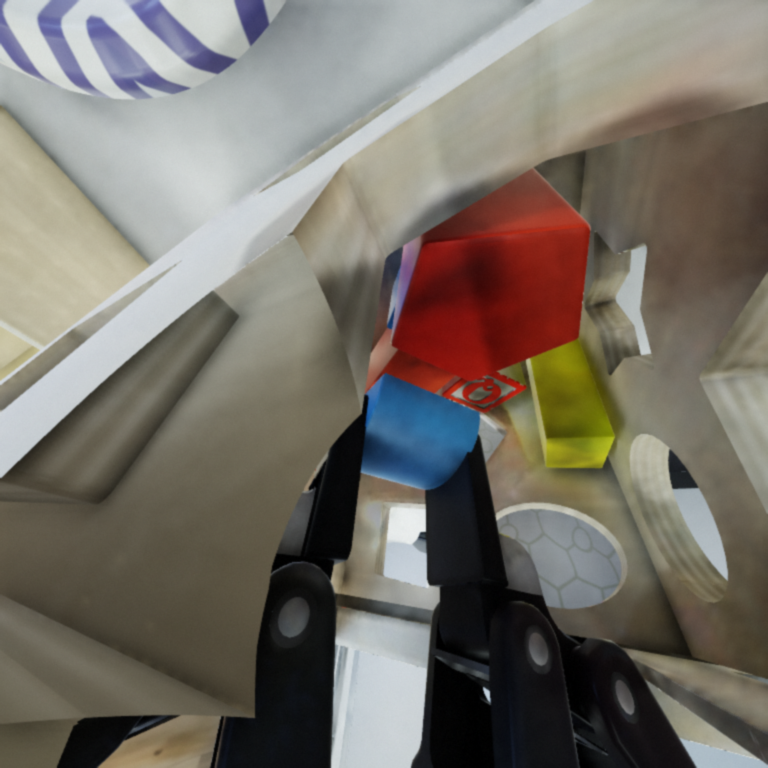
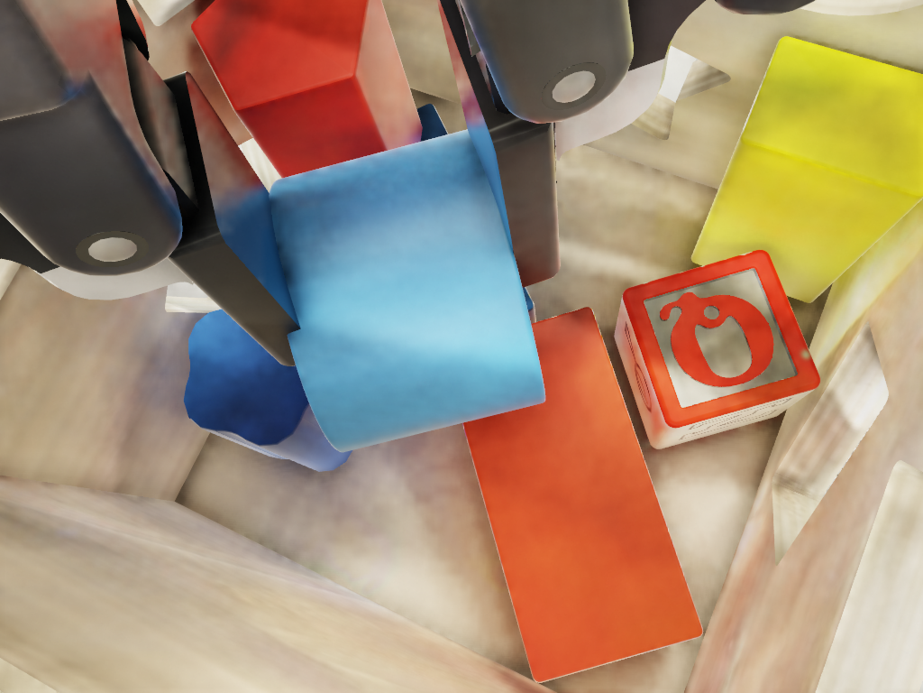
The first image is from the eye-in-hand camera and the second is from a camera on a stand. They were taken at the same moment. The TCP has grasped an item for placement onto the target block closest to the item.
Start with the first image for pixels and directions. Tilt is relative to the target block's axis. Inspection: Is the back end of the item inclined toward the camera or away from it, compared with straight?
The back end is inclined 4° away from the camera.

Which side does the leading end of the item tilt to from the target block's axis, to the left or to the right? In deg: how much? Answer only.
1° right

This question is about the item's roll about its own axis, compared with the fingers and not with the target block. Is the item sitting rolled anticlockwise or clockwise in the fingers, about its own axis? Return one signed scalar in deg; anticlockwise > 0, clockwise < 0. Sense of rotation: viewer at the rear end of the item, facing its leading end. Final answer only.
-4

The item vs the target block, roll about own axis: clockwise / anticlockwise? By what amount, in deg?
3° clockwise

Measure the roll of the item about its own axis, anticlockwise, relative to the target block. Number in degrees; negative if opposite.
-3

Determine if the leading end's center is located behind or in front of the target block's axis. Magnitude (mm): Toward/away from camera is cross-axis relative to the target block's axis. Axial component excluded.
33.0 mm in front

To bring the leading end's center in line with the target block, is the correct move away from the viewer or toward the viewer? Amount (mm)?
33.0 mm away
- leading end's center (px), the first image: (396, 421)
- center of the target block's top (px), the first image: (400, 392)
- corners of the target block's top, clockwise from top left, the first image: (403, 341), (464, 369), (398, 426), (351, 410)
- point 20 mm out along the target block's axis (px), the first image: (396, 427)
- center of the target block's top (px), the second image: (564, 483)
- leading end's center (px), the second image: (410, 290)
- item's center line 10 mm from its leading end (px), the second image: (399, 269)
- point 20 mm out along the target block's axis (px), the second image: (564, 469)
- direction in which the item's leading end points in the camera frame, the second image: [0.10, 0.22, 0.97]
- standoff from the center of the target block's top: 36.0 mm
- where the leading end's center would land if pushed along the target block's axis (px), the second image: (446, 353)
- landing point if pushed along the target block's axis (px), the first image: (403, 344)
